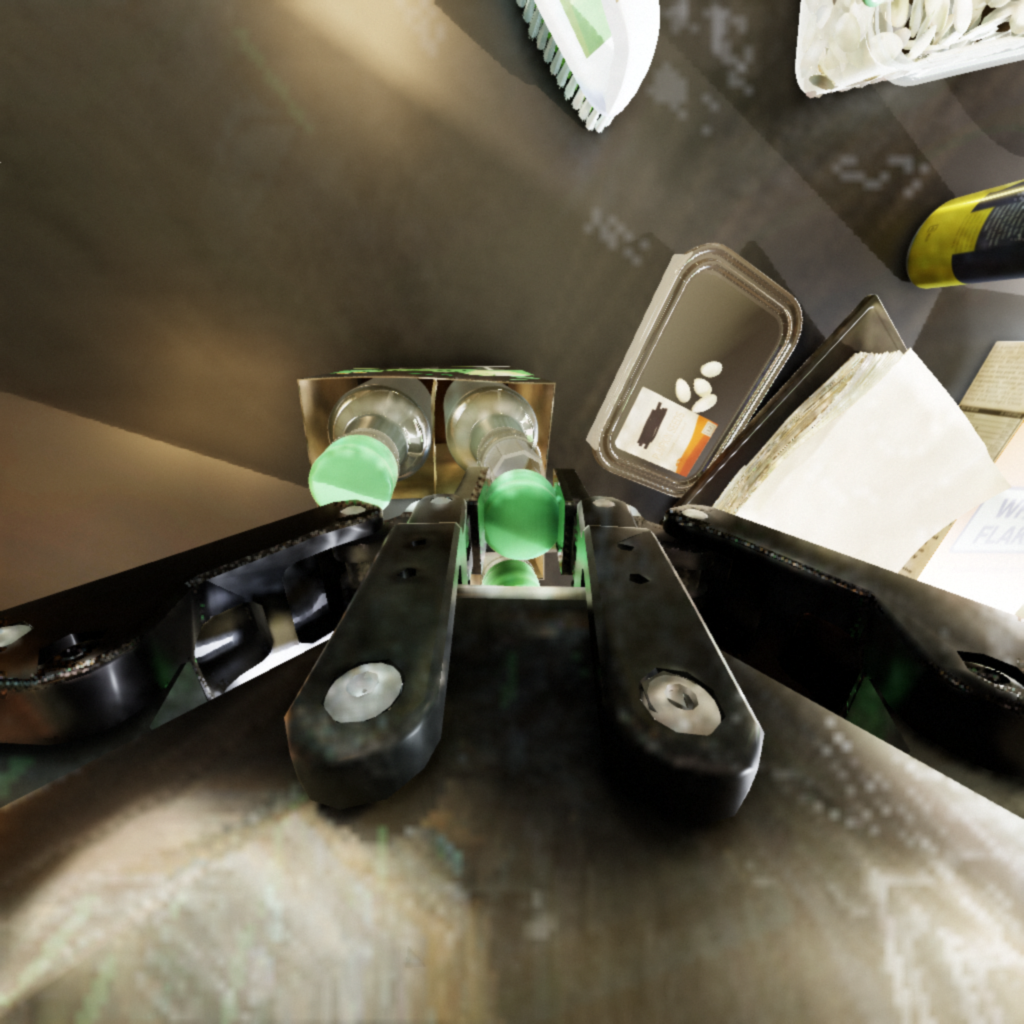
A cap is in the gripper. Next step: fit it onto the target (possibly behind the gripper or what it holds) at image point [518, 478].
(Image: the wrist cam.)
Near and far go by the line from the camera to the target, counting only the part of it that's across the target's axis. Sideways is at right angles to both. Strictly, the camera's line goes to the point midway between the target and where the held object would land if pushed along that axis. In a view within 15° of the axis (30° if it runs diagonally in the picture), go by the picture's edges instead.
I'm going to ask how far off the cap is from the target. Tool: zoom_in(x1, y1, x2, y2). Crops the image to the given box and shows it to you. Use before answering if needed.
zoom_in(430, 390, 610, 570)
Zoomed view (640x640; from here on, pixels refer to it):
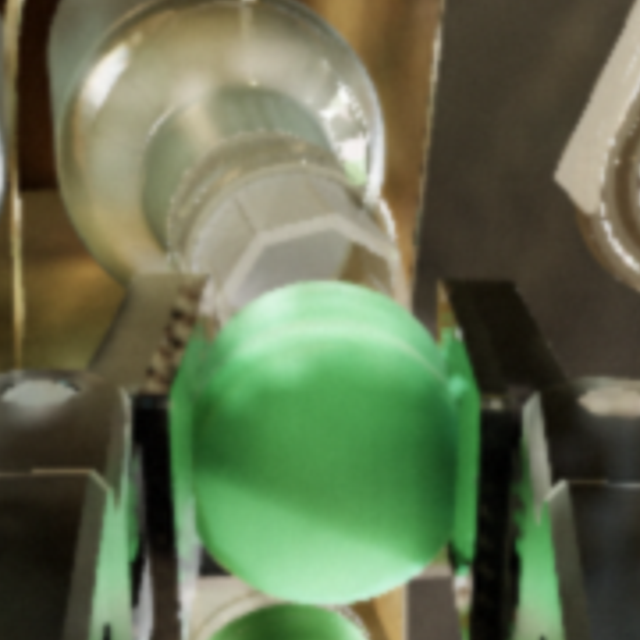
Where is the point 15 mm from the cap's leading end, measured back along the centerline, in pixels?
(324, 463)
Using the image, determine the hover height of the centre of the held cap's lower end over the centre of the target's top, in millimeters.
5 mm
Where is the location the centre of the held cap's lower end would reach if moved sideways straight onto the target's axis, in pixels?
(326, 331)
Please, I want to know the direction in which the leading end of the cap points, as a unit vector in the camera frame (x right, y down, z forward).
[0.01, -0.36, 0.93]
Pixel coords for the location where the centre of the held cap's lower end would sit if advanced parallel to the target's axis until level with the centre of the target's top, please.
(312, 384)
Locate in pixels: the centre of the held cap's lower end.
(322, 405)
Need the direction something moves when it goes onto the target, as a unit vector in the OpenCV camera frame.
[-0.18, -0.42, 0.89]
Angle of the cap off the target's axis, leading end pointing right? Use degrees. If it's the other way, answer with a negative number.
8.1
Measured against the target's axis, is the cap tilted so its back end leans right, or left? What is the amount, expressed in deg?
left, 8.1°
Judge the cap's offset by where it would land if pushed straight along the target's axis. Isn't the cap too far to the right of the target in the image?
No
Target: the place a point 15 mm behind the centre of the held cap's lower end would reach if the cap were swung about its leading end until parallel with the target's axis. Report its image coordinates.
(357, 473)
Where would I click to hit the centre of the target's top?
(315, 313)
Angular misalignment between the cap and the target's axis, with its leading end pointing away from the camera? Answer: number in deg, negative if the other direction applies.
9.0
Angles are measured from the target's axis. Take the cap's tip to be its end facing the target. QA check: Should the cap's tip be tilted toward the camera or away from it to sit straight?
The tip should be tilted 9.0° toward the camera.
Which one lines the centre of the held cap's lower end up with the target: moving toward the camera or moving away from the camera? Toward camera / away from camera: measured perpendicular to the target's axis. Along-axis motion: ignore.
toward
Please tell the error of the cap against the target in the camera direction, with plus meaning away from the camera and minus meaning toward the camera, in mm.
+7 mm
